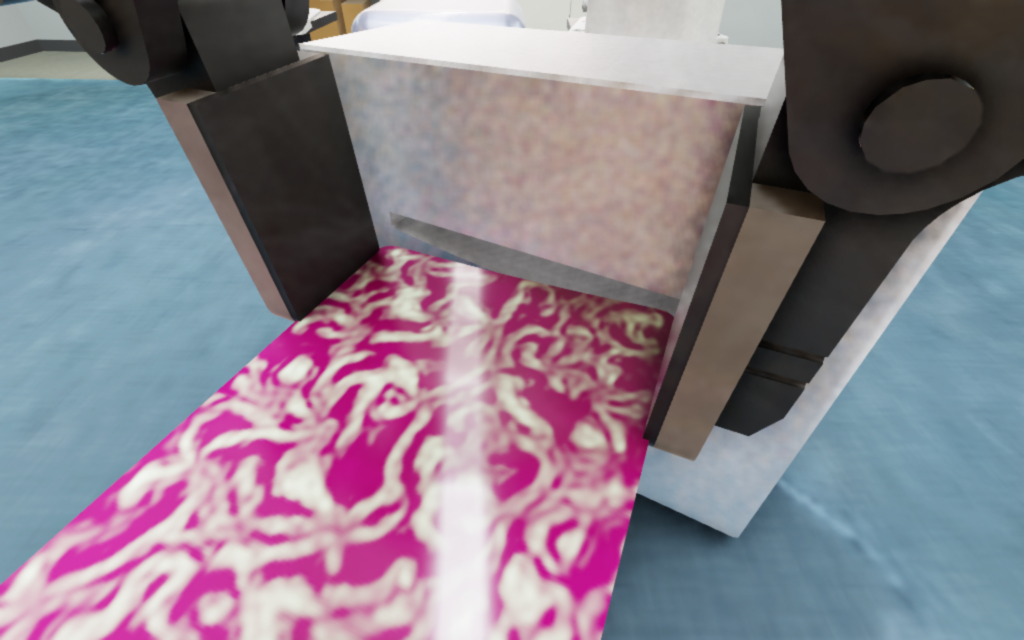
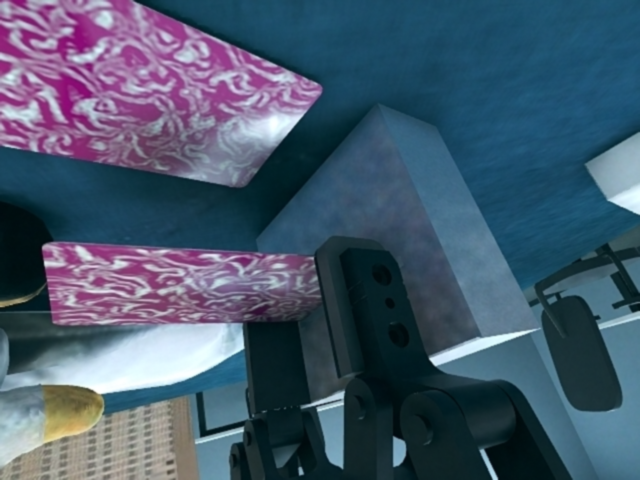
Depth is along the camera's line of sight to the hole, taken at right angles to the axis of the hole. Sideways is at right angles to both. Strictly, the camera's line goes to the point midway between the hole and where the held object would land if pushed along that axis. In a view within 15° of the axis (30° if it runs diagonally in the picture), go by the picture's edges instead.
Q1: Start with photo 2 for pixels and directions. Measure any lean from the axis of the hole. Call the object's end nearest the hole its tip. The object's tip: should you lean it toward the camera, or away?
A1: away
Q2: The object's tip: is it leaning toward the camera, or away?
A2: toward
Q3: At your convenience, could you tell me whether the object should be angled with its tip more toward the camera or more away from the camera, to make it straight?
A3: Away
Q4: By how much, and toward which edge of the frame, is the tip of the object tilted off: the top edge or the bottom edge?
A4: 2° toward the bottom edge
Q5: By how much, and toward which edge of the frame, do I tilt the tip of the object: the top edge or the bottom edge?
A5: 2° toward the top edge
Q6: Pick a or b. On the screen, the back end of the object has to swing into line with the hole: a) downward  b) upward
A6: a
